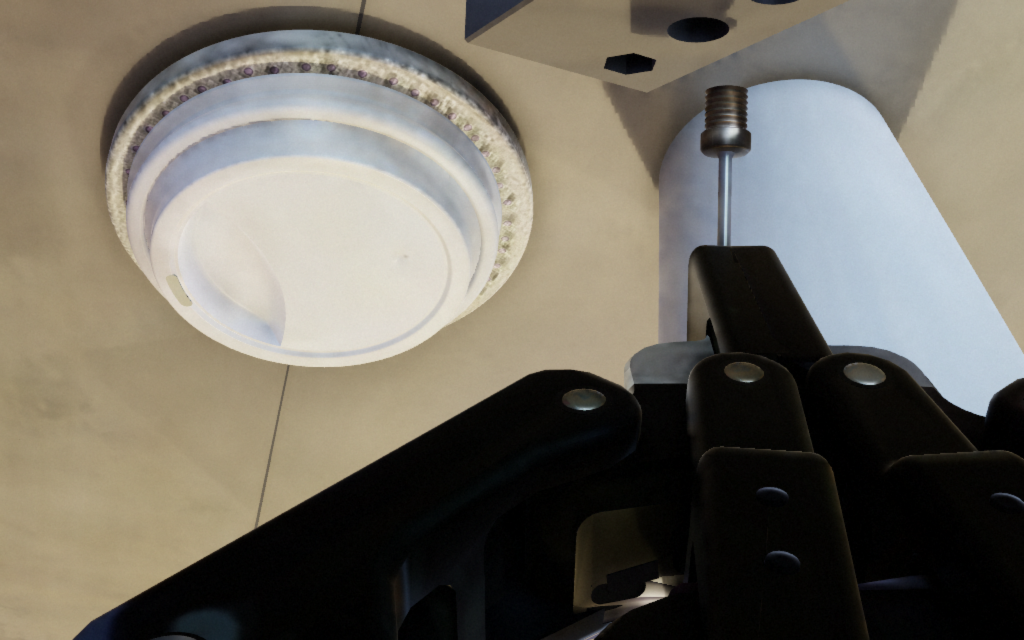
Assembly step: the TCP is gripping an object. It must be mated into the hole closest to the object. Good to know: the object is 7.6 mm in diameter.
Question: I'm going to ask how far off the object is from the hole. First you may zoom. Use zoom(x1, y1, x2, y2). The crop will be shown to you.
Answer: zoom(590, 0, 910, 320)
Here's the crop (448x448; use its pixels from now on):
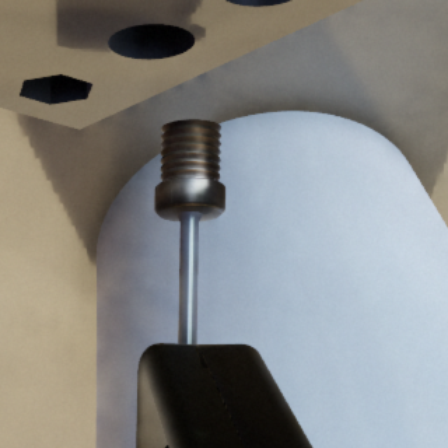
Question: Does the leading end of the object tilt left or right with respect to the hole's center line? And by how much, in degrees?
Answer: Right, 0.6°
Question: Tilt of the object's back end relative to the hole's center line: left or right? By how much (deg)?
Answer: Left, 0.6°
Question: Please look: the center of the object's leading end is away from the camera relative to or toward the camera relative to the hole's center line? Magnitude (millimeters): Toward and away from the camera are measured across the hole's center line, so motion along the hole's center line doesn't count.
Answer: Toward, 1.5 mm
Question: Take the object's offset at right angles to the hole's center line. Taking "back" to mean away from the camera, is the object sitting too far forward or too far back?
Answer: too far forward
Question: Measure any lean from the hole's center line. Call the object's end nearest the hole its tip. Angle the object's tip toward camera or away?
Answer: away
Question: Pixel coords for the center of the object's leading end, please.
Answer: (191, 128)
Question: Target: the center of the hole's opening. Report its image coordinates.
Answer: (151, 42)
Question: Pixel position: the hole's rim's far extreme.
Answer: (151, 59)
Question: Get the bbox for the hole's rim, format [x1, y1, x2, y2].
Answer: [107, 23, 195, 59]
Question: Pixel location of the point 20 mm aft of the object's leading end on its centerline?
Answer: (188, 309)
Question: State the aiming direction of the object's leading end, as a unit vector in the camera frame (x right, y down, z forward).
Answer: [0.04, -0.99, 0.11]
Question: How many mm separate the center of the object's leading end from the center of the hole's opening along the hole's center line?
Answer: 10.8 mm
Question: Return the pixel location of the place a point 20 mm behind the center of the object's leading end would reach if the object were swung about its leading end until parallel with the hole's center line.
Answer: (190, 306)
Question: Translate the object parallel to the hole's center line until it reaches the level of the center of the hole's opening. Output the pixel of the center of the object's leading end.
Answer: (191, 35)
